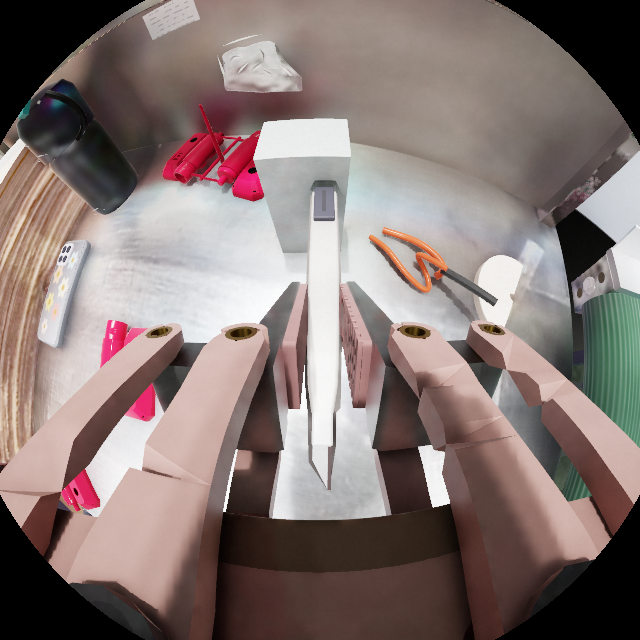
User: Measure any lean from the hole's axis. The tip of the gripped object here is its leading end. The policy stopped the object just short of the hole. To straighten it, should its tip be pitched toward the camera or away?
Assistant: Its tip should be pitched toward the camera.
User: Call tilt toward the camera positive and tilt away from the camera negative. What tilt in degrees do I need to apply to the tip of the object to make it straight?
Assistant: +8°
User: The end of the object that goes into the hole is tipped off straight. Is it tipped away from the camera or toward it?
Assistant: away
